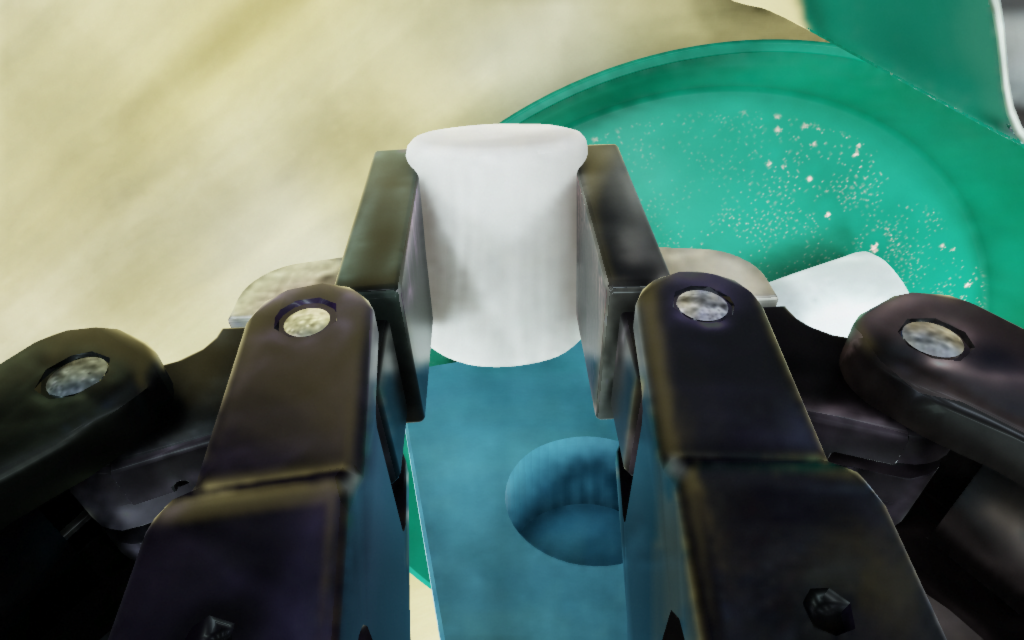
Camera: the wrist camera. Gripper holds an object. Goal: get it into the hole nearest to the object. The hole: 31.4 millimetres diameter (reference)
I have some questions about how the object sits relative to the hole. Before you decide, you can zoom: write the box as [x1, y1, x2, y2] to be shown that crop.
[110, 0, 740, 630]
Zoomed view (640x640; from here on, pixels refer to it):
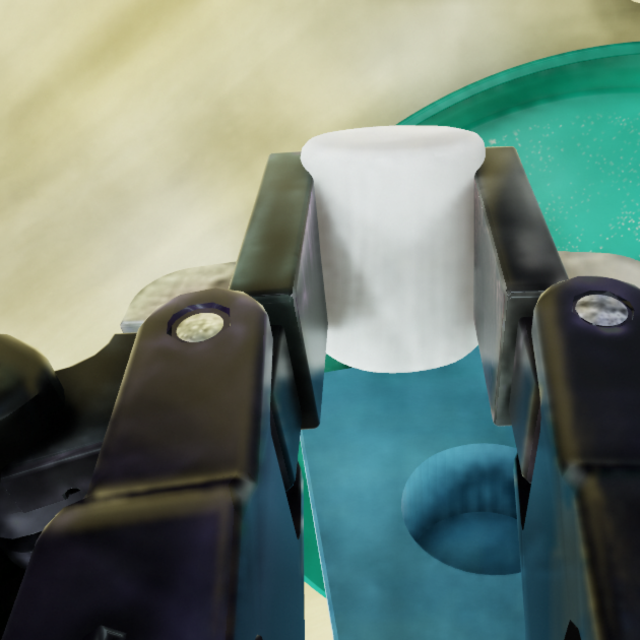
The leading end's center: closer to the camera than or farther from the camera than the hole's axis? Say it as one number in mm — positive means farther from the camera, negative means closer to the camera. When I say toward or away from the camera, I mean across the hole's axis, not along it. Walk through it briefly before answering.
Leading end at (401, 337), hole at (487, 501)
Gap along the axis ≈ 31.1 mm
Pushed straight in, it lands at (408, 475)
Its miss has a component of 24.7 px farther from the camera
Scale that way ≈ 3.92 px/mm
Offset = 24.7 / 3.92 = 6.3 mm
So: 6.3
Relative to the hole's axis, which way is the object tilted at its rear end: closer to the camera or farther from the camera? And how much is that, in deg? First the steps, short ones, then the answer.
Leading end at (401, 337)
30 mm back along its center line: (393, 153)
If it were straight, that would be at (392, 157)
The difference has a component of 5.4 px farther from the camera
At about 1.92 px/mm, that's 5.4 / 1.92 = 2.8 mm
Its rear end leans asin(2.8 / 30) = 5° that way, so its leading end points closer to the camera
So: 5° farther
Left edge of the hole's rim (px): (400, 500)
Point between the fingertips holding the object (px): (395, 205)
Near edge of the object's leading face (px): (395, 378)
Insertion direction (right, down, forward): [0.04, 0.86, 0.50]
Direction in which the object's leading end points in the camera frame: [0.04, 0.91, 0.42]
